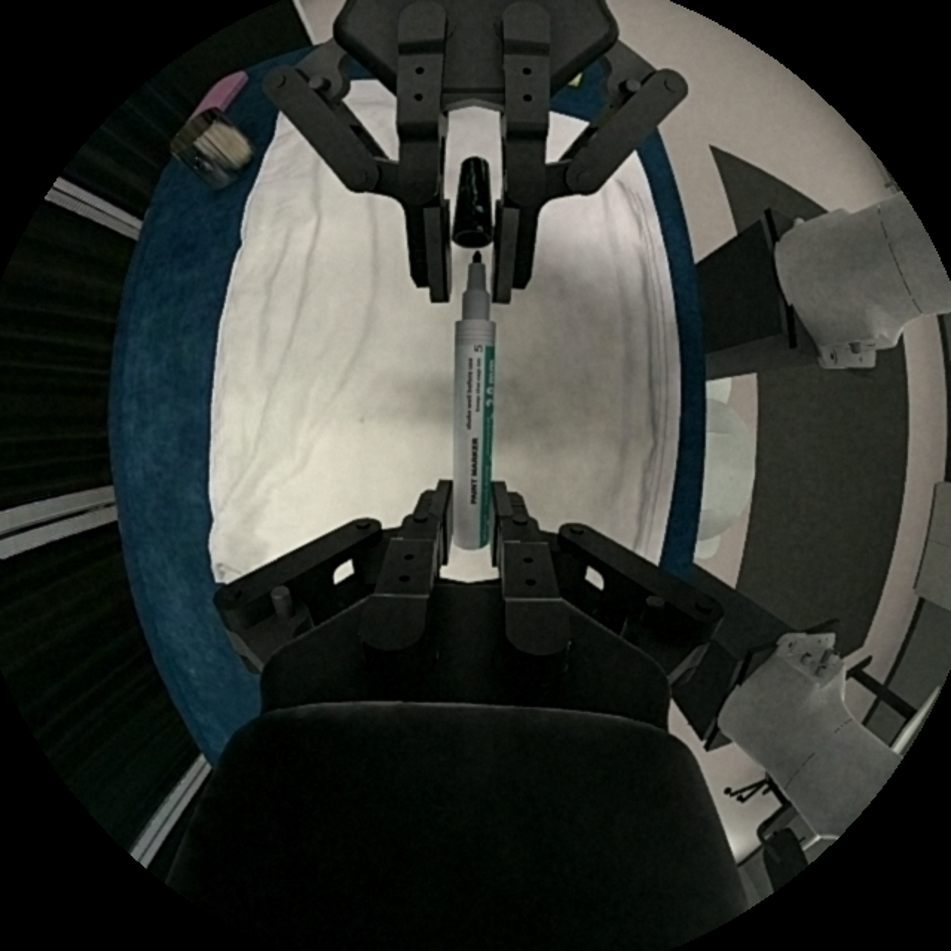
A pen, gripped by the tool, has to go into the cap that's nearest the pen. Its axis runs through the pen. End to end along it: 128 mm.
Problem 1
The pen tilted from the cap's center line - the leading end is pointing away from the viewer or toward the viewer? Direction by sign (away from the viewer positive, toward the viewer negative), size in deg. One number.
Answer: -9

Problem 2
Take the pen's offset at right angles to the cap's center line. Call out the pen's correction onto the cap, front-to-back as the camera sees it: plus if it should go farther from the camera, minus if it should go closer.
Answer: -7.6 mm

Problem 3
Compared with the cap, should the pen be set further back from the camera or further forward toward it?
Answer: Further forward
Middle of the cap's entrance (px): (472,239)
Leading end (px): (477,250)
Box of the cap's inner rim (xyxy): [457, 232, 487, 246]
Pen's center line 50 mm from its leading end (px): (474,367)
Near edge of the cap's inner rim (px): (472,232)
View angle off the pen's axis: 70°
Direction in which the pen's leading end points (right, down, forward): [0.02, -0.96, -0.28]
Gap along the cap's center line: 1.1 mm
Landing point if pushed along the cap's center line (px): (477,248)
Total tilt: 9°
